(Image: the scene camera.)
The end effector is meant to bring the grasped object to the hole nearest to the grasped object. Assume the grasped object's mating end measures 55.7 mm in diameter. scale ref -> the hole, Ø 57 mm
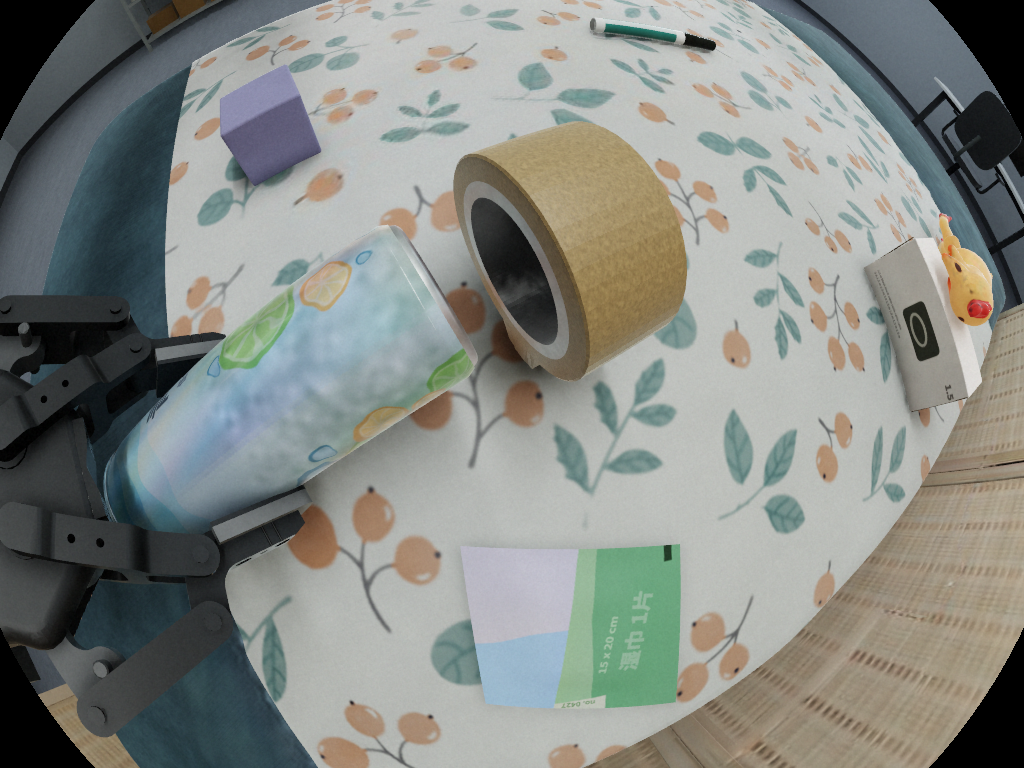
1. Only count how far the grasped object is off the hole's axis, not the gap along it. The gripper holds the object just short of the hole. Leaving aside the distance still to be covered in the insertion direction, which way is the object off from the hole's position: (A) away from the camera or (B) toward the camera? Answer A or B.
B
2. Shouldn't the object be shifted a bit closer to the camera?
No
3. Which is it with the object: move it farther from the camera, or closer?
Move it farther from the camera, 8 mm.
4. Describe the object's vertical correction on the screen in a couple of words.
Move it down
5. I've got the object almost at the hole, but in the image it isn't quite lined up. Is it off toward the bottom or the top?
top
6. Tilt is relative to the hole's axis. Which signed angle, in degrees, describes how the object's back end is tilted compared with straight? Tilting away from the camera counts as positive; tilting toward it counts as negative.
+5°
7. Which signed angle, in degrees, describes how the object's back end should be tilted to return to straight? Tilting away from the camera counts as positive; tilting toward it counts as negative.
-5°
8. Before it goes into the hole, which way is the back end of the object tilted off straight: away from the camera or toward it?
The back end is tilted 5° away from the camera.
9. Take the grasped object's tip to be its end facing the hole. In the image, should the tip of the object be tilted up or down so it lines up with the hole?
down
